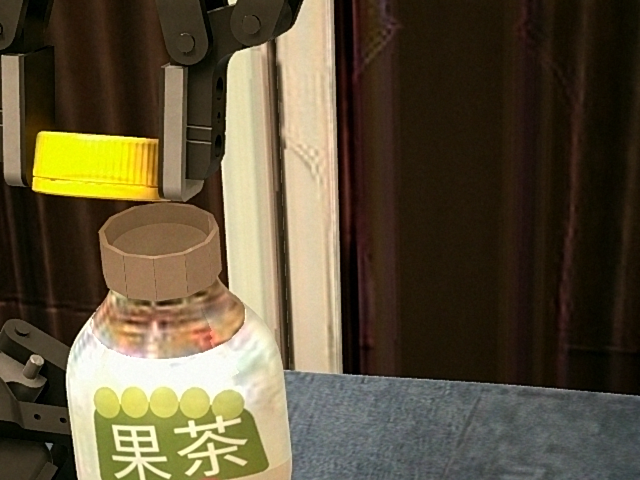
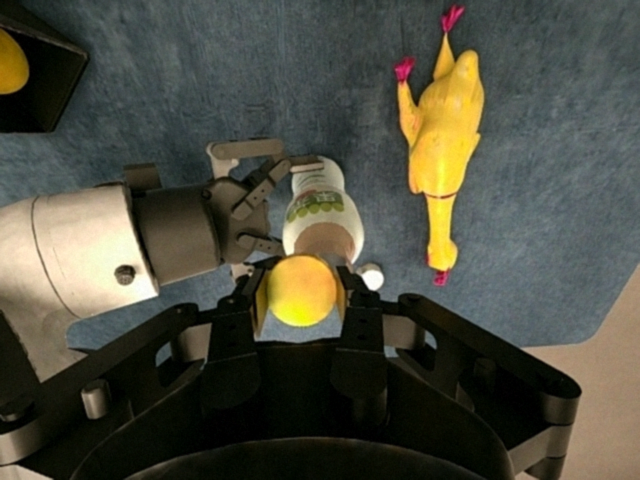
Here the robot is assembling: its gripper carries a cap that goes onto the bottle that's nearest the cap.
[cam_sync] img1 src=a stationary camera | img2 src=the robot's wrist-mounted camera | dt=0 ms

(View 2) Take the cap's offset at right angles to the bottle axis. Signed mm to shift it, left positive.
-15.5 mm

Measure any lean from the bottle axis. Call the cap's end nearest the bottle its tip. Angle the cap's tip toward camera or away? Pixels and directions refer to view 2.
toward

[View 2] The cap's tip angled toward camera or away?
away
